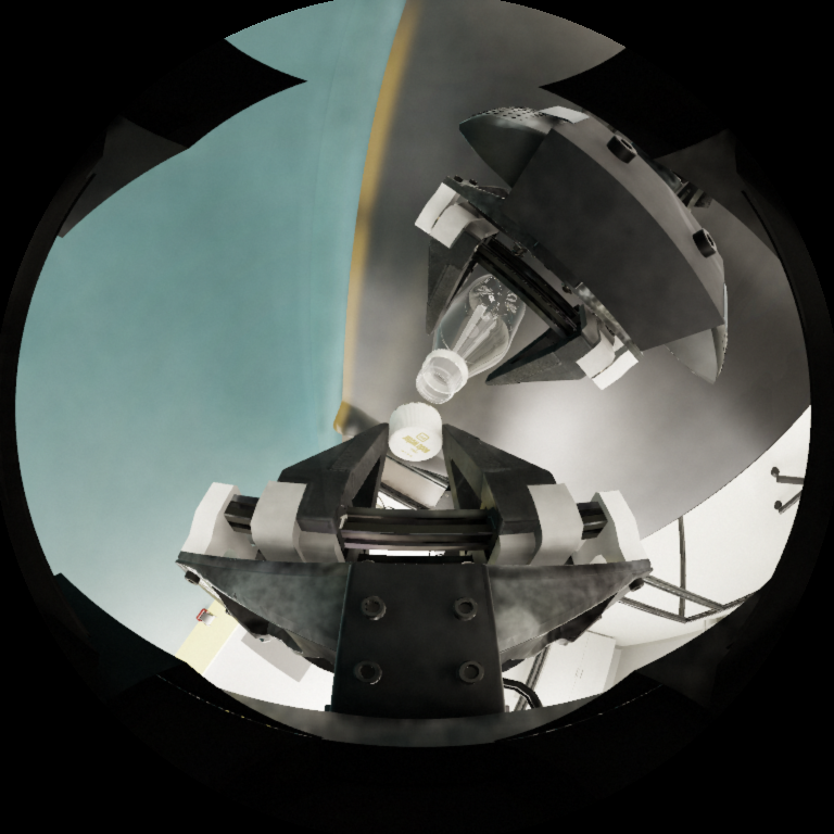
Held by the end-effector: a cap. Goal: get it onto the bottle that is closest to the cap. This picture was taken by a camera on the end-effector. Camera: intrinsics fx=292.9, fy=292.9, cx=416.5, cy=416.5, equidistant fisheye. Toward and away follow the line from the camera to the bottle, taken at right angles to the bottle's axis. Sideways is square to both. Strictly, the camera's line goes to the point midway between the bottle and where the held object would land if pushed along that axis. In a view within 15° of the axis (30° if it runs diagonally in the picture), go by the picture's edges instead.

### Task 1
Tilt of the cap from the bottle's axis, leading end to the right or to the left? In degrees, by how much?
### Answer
left, 23 degrees
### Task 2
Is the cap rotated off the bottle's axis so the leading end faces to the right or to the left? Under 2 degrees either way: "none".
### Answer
left
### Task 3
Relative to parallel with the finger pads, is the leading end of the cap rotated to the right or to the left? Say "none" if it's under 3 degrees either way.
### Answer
none
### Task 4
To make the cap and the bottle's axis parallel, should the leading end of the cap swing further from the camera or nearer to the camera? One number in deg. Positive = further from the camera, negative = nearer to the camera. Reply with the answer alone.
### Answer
-12
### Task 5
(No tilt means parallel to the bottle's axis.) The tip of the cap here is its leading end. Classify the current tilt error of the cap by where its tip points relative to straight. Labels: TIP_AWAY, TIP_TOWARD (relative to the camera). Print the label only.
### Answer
TIP_AWAY
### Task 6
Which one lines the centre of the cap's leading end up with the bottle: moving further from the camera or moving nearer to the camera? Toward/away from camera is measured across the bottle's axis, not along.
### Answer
nearer
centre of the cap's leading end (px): [415, 421]
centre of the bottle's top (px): [433, 388]
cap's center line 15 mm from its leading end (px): [415, 440]
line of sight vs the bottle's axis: 43 degrees
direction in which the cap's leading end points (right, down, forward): [0.00, -0.68, 0.73]
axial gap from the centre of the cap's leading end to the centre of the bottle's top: 24.8 mm
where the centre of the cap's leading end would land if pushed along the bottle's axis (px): [432, 397]
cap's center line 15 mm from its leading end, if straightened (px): [403, 438]
